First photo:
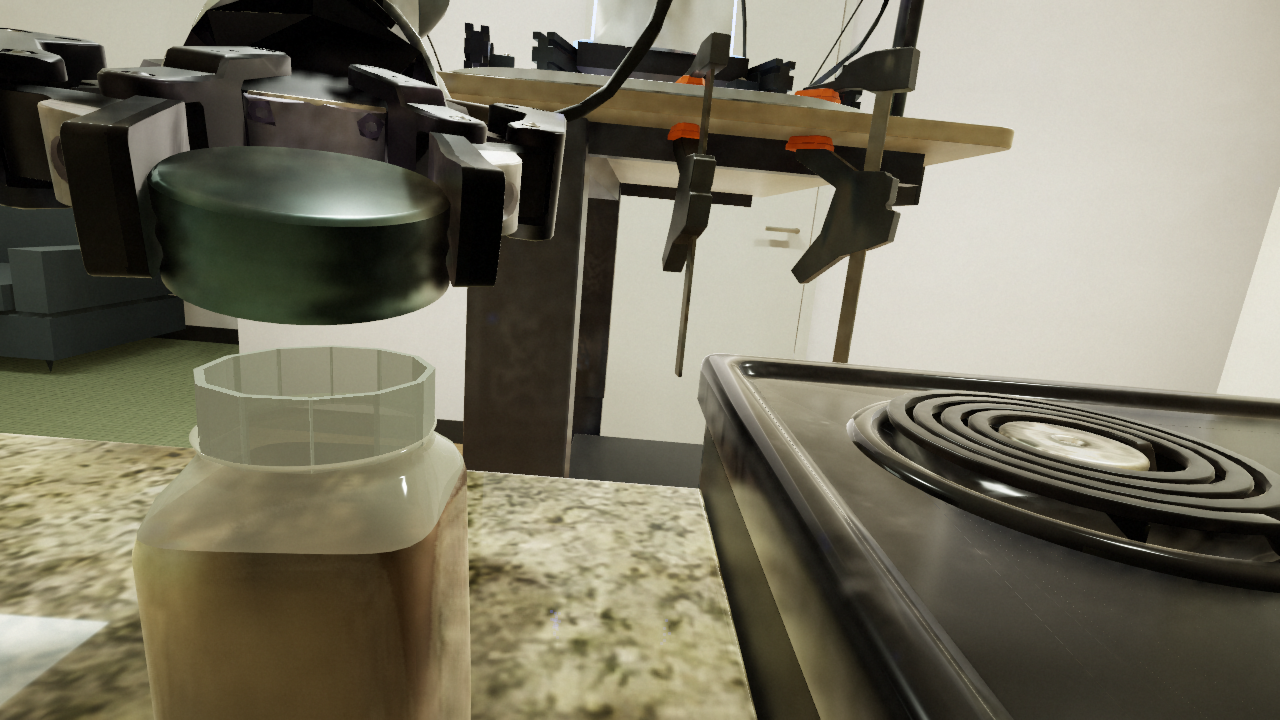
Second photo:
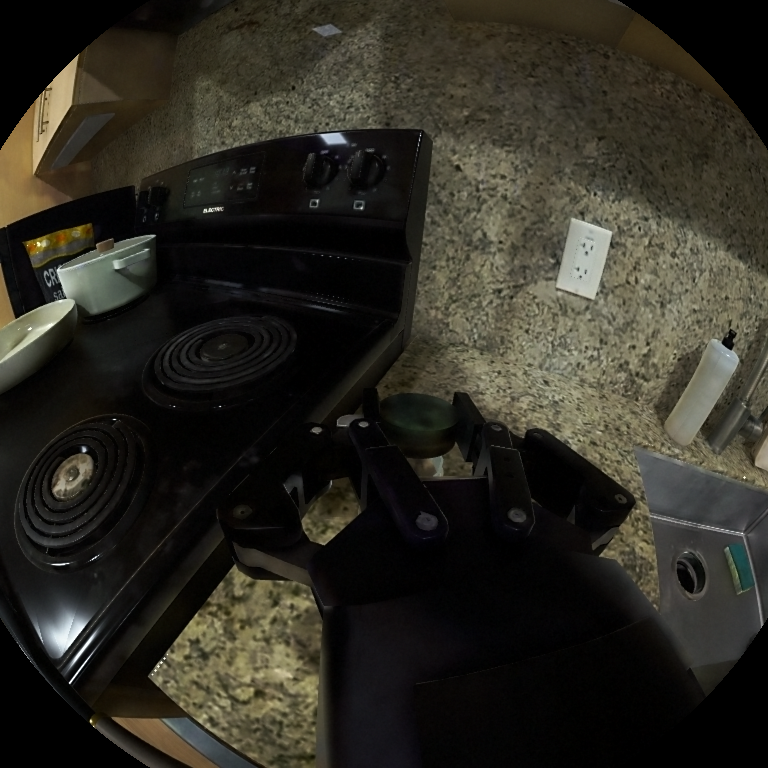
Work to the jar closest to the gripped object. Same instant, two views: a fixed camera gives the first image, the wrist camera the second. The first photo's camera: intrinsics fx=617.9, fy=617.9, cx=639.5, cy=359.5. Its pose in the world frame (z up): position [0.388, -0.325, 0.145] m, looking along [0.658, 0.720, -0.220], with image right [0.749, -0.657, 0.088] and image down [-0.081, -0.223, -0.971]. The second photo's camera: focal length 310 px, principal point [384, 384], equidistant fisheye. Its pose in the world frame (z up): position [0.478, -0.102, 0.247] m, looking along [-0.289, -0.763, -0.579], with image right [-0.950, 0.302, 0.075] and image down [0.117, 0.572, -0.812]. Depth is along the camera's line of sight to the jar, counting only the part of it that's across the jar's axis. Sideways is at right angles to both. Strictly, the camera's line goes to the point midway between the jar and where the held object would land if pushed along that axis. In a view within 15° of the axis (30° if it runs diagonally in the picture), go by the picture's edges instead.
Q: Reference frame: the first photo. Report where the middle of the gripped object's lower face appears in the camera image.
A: [319, 270]
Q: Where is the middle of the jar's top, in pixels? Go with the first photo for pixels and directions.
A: [322, 368]
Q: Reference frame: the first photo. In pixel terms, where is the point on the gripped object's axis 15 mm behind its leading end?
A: [315, 185]
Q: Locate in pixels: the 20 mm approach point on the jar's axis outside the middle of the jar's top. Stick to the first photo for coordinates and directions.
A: [319, 258]
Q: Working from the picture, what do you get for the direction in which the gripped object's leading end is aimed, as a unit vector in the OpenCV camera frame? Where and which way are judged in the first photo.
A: [-0.19, 0.88, 0.44]
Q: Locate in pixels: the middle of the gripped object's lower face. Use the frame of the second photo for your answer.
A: [414, 435]
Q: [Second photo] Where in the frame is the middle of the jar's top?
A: [410, 457]
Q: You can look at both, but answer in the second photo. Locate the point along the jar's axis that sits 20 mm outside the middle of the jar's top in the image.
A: [415, 433]
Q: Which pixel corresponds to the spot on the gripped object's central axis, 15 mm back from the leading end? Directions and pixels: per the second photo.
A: [418, 410]
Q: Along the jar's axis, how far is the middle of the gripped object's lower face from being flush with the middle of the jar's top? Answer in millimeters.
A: 17.8 mm
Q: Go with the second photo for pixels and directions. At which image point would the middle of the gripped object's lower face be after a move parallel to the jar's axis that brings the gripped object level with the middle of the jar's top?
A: [410, 457]
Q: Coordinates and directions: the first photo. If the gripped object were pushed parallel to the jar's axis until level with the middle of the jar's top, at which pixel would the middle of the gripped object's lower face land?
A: [321, 368]
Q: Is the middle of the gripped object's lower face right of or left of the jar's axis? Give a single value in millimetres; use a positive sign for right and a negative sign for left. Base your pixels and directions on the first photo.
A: -0.2
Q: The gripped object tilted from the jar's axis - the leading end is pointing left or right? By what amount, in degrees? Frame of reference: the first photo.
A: Right, 0.6°
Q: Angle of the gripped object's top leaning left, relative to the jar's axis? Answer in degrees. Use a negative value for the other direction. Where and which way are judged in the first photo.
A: 0.6
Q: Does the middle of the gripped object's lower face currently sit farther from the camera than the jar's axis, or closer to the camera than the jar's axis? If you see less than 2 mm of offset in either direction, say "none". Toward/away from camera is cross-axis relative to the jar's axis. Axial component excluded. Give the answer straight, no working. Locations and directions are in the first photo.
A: none
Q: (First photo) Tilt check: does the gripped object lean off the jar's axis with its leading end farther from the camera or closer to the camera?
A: Farther
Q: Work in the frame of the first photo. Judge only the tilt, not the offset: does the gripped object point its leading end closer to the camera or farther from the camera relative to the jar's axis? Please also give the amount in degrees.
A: Farther, 15.1°
